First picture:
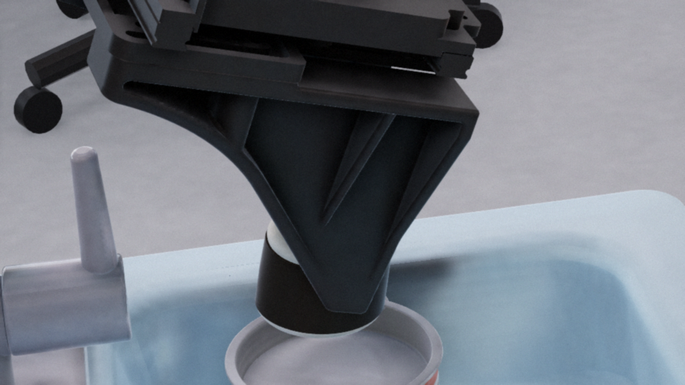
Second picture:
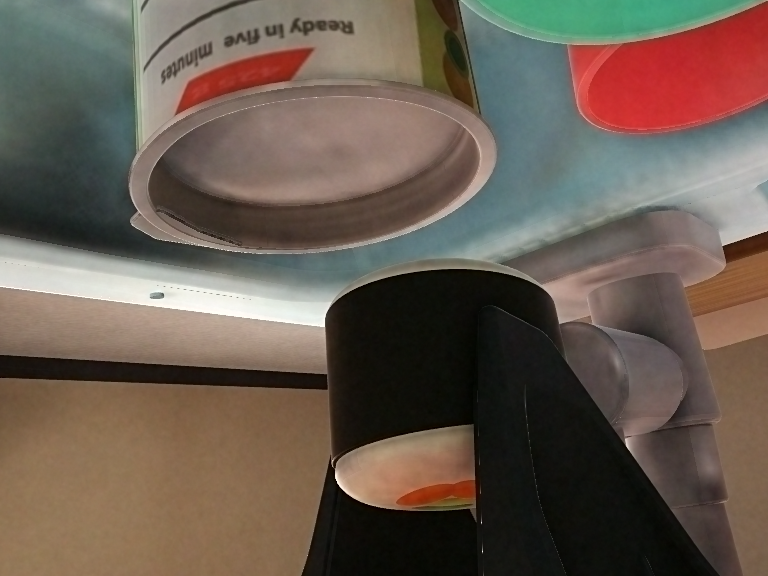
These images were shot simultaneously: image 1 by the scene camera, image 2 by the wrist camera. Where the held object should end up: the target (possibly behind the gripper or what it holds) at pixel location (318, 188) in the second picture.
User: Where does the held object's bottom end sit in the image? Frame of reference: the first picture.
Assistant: (317, 314)
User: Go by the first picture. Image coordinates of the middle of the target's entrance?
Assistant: (333, 352)
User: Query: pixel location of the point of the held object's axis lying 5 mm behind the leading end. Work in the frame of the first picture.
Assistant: (319, 300)
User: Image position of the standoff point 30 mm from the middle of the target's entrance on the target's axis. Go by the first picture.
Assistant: (326, 267)
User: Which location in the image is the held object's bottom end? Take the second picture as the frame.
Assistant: (439, 293)
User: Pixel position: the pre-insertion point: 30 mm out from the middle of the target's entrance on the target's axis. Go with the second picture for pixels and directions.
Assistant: (337, 344)
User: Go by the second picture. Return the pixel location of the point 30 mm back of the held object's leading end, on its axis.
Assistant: (464, 477)
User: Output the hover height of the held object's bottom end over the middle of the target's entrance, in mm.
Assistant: 26 mm
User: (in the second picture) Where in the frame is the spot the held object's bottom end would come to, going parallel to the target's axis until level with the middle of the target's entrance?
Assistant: (415, 154)
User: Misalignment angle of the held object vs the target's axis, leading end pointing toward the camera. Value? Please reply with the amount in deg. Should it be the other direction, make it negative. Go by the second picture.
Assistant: -11
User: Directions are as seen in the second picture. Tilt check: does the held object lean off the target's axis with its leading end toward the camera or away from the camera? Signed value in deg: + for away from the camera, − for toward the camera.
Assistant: 11
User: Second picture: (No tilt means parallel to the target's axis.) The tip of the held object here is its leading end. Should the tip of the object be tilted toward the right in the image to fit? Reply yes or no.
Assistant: no
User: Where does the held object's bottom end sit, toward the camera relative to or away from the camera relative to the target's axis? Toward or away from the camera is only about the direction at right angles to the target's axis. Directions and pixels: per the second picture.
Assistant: Toward
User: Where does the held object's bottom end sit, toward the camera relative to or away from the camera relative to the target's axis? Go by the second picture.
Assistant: Toward
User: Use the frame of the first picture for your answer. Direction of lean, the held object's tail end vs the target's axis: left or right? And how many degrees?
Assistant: Right, 10°
